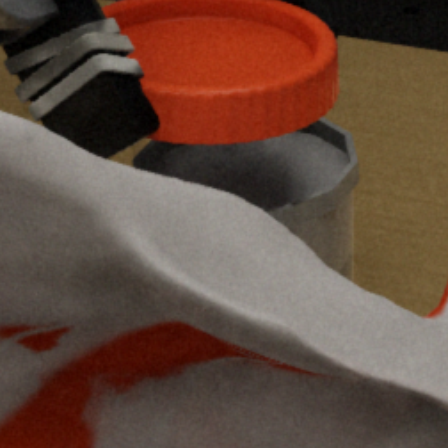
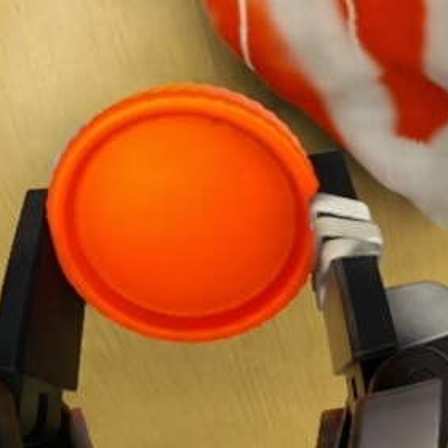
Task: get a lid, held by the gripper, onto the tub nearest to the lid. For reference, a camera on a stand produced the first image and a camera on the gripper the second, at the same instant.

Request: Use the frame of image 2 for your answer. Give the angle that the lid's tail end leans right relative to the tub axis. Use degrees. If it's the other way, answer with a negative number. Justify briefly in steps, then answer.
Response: Leading end at (186, 213)
10 mm back along its center line: (179, 234)
If it were straight, that would be at (186, 236)
The difference has a component of 6.8 px left
At about 5.78 px/mm, that's 6.8 / 5.78 = 1.2 mm
Its tail end leans asin(1.2 / 10) = 7° that way, so its leading end points right
Answer: -7

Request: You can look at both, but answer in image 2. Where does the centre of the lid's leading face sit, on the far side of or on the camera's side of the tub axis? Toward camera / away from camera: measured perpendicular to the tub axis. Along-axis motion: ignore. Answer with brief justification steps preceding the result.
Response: Image 2: leading end at (186, 213), tub at (133, 197)
Image 1: leading end at (203, 87), tub at (244, 160)
Let g be the gap along the axis, d the offset away from image 2's camera, and s the offset to the right in image 2
s ≈ 11.9 mm
In image 2 it looks 0.3 mm out along the axis: 0.39 g + 0.91 d - 0.13 s = 0.3
In image 1 it looks 14.5 mm out along the axis: 0.88 g + 0.41 d - 0.24 s = 14.5
Solving: g = 23.5 mm, d = -8.0 mm
Answer: Camera's side

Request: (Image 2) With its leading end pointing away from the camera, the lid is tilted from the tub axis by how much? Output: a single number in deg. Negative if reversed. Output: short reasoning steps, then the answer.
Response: If it were straight, the lid would be seen about 24° from end-on
It's seen about 23° from end-on
Its tail end leans 24 - 23 = 1° towards the camera, so its leading end points away from the camera
Answer: +1

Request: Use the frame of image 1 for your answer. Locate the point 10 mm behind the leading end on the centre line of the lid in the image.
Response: (204, 39)

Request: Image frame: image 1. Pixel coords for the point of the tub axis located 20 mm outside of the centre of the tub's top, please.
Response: (234, 70)

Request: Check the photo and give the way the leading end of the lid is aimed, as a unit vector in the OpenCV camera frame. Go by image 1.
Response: [-0.02, 0.90, 0.43]

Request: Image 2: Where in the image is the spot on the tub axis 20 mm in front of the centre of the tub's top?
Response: (123, 232)

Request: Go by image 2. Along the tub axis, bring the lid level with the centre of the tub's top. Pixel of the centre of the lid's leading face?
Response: (185, 175)

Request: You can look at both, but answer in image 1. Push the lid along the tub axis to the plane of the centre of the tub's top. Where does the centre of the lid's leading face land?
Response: (215, 194)
